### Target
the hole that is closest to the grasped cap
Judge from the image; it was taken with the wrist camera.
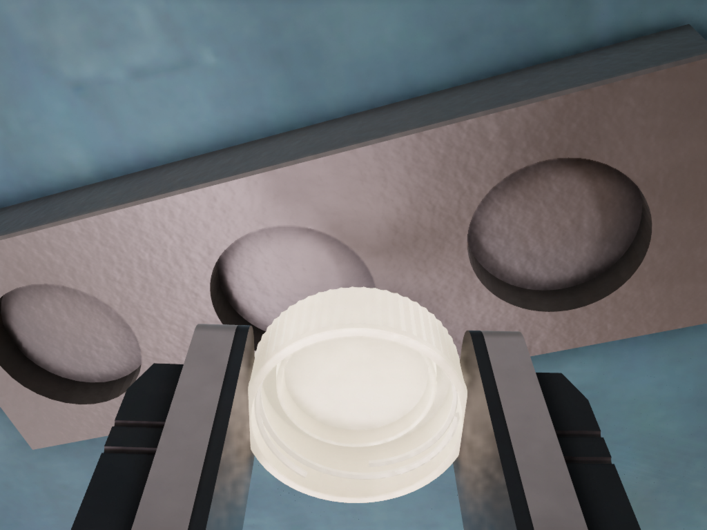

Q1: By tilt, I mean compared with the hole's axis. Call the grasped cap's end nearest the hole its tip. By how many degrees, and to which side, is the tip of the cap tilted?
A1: 3.1° to the left
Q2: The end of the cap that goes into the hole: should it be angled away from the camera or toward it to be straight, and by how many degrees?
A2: Toward the camera, 3.9°
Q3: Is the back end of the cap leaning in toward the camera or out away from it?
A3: toward
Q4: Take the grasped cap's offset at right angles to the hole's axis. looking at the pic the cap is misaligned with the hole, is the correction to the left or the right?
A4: to the left
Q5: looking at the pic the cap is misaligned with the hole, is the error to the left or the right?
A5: to the right
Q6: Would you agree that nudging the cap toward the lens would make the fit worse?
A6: Yes
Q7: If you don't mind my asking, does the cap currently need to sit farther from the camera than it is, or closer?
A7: farther
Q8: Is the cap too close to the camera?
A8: Yes.
